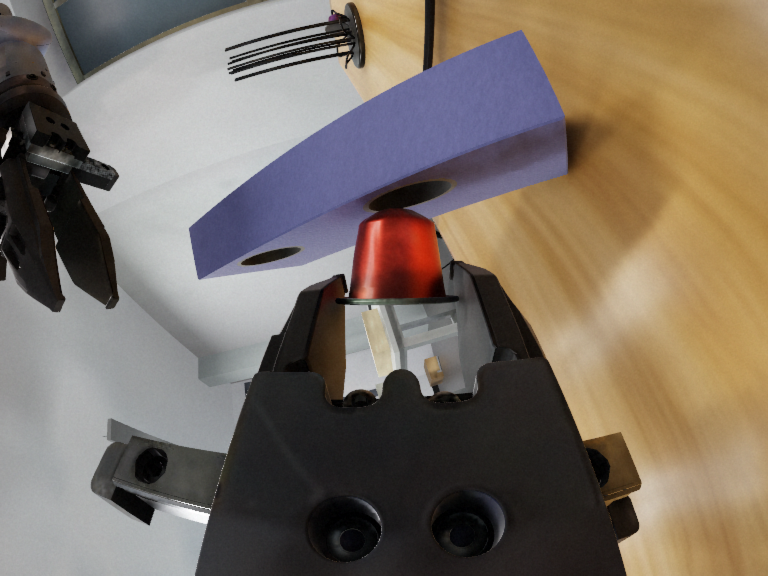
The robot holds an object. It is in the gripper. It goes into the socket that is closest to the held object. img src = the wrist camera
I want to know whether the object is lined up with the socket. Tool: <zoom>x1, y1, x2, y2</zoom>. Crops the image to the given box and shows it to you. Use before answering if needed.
<zoom>280, 130, 520, 370</zoom>
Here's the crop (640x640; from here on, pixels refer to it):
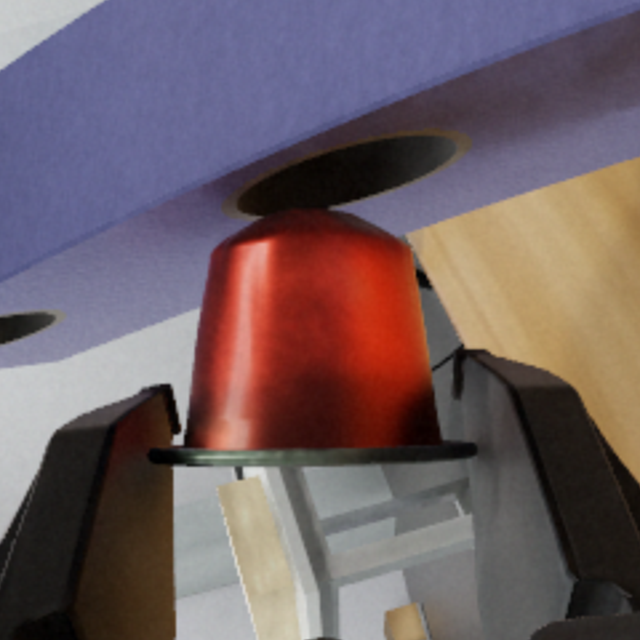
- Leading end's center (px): (308, 219)
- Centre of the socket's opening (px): (347, 178)
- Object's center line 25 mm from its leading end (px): (312, 438)
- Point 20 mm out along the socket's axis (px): (392, 337)
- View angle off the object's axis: 77.0°
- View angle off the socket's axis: 76.5°
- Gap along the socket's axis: 4.6 mm
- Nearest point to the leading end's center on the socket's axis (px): (357, 213)
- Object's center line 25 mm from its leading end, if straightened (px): (365, 430)

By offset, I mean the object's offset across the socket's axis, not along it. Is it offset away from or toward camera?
Toward

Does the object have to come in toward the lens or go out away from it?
out

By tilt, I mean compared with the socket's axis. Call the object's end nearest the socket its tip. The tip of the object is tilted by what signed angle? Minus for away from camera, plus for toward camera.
-2.1°

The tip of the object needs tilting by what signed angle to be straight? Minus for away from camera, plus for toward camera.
+2.1°

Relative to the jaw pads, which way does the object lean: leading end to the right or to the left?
Right

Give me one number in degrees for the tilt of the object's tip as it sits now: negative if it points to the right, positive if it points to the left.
-13.8°

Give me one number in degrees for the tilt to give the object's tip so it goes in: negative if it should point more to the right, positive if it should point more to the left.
+13.8°
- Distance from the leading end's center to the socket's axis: 7.4 mm
